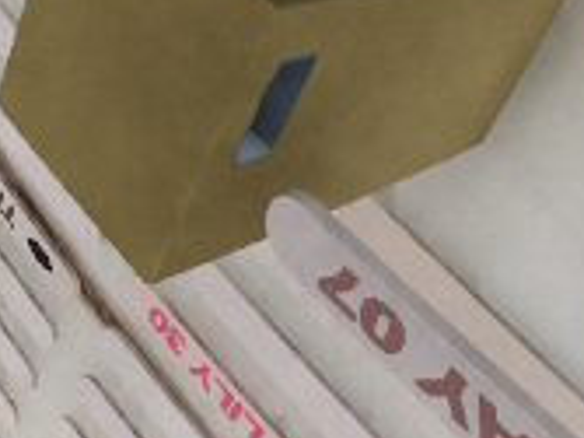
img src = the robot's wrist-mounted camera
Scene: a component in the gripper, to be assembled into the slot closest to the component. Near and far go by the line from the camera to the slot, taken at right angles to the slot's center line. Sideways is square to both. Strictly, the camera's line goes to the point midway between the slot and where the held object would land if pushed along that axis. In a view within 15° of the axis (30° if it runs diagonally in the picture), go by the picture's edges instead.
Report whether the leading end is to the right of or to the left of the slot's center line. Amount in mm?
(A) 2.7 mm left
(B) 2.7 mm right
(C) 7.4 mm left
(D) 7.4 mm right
C

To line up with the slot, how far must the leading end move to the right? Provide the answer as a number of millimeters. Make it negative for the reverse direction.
7.4

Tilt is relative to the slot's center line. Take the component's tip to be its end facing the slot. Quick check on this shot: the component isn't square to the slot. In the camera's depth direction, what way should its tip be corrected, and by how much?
Toward the camera, 4°

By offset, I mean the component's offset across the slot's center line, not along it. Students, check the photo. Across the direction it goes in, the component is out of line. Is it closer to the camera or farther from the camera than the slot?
Farther

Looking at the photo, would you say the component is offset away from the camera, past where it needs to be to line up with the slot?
Yes

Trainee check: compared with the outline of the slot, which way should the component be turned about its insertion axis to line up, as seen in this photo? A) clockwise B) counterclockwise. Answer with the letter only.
A

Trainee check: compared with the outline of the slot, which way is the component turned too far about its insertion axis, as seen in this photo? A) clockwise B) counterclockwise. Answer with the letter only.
B

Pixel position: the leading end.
x=273, y=207

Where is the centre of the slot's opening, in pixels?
x=274, y=111

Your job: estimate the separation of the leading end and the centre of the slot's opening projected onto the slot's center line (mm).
7.2 mm

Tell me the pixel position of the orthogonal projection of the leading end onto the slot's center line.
x=319, y=153

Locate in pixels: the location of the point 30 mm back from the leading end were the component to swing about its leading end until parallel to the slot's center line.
x=480, y=405

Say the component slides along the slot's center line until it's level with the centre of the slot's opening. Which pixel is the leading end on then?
x=229, y=163
